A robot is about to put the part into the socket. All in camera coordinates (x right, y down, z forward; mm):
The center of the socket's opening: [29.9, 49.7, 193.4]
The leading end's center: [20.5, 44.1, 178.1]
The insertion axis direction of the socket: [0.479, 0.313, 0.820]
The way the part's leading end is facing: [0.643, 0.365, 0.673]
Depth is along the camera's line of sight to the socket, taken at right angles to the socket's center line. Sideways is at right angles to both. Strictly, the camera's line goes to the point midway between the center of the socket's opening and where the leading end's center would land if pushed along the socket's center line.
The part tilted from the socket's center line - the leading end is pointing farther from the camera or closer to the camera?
closer
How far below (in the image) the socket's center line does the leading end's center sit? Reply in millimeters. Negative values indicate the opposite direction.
0.3
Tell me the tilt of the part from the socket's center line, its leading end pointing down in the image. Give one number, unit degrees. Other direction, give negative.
2
